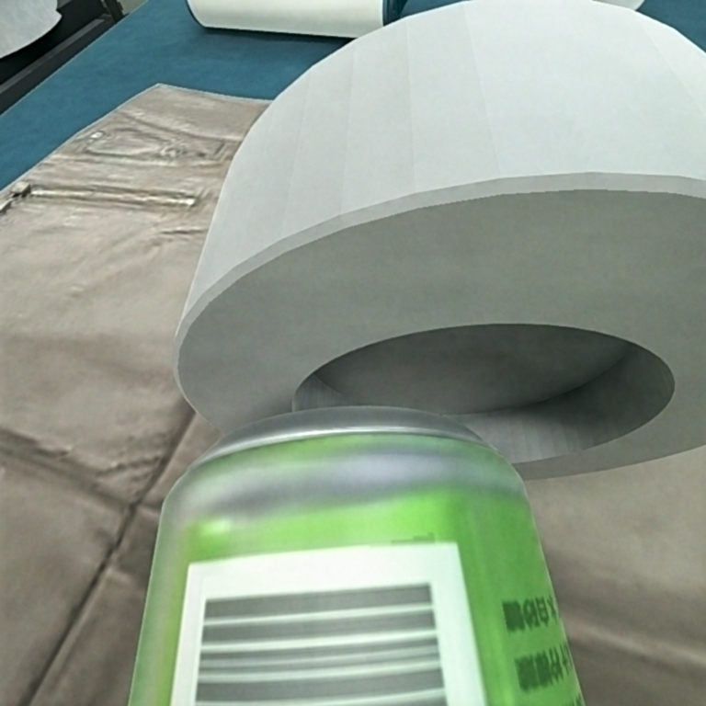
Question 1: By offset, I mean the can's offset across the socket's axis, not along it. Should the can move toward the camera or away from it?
toward
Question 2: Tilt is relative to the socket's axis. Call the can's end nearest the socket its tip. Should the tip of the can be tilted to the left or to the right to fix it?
The tip should be tilted to the right.
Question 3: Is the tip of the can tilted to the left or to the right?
The tip is tilted to the left.
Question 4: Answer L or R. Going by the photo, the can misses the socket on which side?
L
